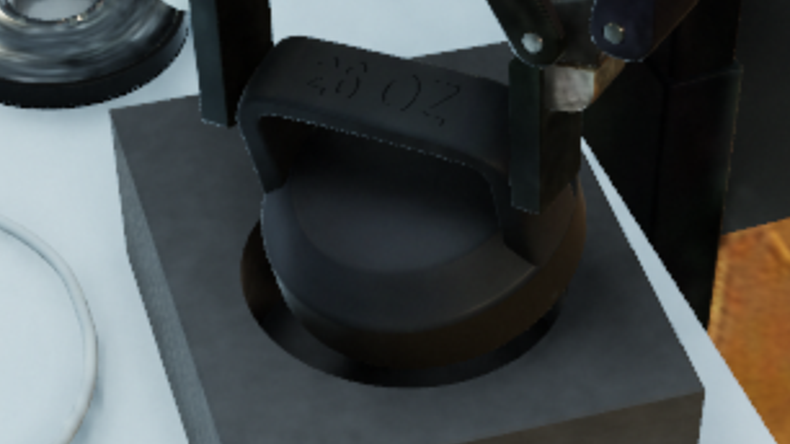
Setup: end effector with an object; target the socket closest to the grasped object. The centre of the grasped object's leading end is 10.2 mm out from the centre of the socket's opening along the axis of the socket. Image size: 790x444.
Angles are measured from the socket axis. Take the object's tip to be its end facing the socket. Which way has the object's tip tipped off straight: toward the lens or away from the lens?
Away from the lens, by 10°.
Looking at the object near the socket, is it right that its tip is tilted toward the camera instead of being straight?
No
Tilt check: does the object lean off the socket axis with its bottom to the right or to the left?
right
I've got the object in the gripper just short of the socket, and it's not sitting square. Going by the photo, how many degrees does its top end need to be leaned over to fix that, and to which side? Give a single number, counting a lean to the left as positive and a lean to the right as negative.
-12°
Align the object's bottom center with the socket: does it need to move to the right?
no
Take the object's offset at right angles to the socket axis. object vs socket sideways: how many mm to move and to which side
6.0 mm, left
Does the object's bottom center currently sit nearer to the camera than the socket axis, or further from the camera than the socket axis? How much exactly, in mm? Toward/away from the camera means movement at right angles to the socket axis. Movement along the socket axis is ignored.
0.3 mm further
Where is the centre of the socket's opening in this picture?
(405, 269)
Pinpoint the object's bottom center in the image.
(431, 237)
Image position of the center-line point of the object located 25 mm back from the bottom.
(409, 172)
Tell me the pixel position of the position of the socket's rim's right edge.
(569, 271)
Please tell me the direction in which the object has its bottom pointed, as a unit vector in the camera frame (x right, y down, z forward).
[0.14, 0.49, 0.86]
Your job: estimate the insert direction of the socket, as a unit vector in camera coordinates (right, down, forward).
[-0.06, 0.64, 0.77]
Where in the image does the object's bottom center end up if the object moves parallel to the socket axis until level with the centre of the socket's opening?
(430, 268)
